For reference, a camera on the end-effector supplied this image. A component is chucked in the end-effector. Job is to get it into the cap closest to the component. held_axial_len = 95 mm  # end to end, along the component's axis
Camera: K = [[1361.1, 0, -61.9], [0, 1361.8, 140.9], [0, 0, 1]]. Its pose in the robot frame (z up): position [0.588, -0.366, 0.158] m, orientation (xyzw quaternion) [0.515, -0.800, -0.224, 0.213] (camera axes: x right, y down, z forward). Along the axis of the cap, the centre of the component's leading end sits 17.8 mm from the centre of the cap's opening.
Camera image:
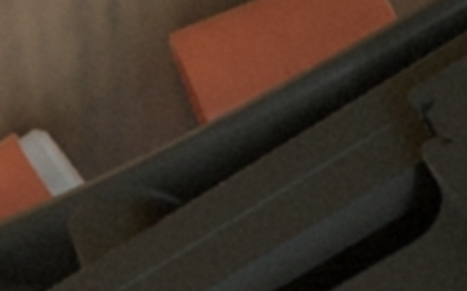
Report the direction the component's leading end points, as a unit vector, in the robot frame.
[0.18, -0.97, -0.16]
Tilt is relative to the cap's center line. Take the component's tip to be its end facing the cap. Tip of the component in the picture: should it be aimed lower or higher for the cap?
lower
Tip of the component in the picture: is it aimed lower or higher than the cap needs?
higher
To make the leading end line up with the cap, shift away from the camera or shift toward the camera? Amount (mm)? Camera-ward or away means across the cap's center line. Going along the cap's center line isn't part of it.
Hard to tell from this view: somewhere between 20.0 mm toward and 6.0 mm away. A closer look or another angle would help.
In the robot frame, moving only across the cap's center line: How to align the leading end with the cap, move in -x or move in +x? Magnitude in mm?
0.5 mm +x
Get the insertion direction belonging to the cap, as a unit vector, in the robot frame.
[0.00, -1.00, 0.00]
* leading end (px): [85, 187]
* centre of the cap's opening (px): [204, 125]
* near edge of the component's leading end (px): [82, 189]
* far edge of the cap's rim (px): [201, 126]
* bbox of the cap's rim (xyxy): [171, 43, 238, 207]
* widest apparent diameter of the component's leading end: 156 px
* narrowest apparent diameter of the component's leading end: 7 px
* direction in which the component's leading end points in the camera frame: [0.81, -0.58, -0.11]
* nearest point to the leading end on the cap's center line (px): [80, 173]
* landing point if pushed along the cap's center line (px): [210, 139]
